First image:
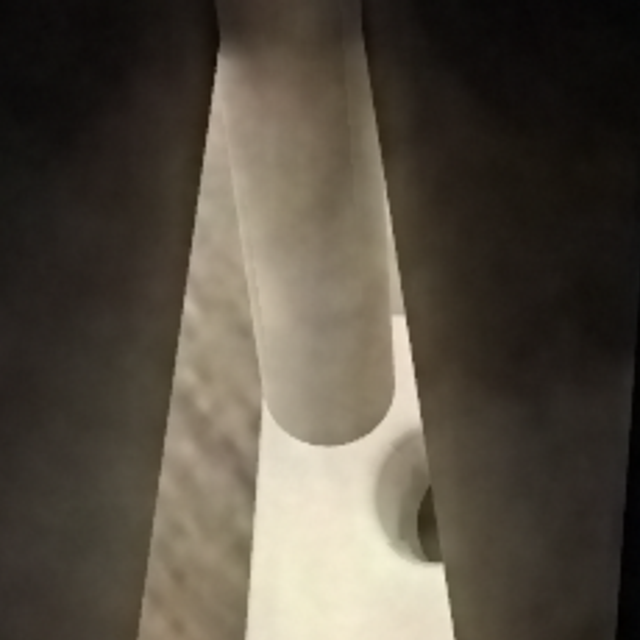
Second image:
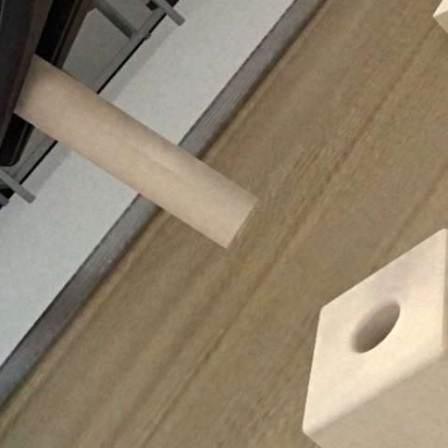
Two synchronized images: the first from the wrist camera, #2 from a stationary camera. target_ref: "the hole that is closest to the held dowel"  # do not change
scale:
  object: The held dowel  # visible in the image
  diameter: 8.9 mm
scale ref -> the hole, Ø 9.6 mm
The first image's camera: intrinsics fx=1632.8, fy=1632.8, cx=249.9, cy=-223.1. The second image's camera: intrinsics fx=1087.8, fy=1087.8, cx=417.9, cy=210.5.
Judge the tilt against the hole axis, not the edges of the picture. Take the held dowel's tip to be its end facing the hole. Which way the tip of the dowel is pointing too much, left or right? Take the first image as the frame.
It points too much to the left.

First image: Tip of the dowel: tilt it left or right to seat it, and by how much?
Right by 14°

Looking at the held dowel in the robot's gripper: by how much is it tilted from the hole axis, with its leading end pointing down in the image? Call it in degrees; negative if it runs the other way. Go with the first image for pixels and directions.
18

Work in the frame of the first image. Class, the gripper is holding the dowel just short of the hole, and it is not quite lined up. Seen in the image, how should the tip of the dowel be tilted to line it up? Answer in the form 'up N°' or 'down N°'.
up 18°

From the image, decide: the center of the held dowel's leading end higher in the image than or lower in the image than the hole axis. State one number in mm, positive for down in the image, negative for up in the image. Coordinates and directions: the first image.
-2

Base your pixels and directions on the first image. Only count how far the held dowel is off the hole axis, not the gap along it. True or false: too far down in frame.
False
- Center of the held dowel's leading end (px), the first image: (329, 387)
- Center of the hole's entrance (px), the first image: (431, 493)
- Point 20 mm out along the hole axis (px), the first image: (360, 439)
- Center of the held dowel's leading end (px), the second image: (245, 225)
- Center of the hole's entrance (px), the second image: (373, 324)
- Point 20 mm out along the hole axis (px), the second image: (286, 246)
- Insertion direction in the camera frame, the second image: [0.64, 0.64, 0.43]
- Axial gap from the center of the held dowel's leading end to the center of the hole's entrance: 27 mm
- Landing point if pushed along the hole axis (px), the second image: (364, 331)
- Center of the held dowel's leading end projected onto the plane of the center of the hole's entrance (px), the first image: (428, 467)
